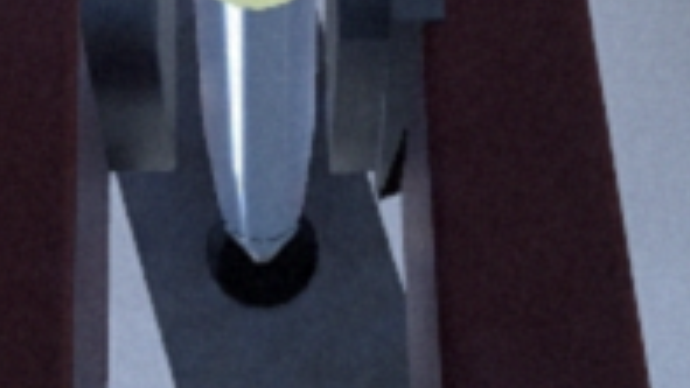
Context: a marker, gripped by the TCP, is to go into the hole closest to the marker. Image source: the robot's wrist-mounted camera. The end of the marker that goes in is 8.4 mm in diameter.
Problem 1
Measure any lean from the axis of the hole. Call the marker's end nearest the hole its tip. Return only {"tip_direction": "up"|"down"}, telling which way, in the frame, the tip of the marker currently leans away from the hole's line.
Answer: {"tip_direction": "down"}

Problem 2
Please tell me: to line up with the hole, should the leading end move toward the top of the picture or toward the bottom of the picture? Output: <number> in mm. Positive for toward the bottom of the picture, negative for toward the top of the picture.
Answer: 0
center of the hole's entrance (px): (262, 250)
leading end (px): (262, 250)
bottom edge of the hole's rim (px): (262, 308)
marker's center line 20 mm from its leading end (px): (259, 150)
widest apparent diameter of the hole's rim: 116 px
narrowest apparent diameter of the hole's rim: 111 px

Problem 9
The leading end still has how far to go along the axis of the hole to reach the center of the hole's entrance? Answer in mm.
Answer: Unclear when looking along the axis: roughly 0 to 5 mm. A side view would settle it.
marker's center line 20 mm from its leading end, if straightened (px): (258, 236)
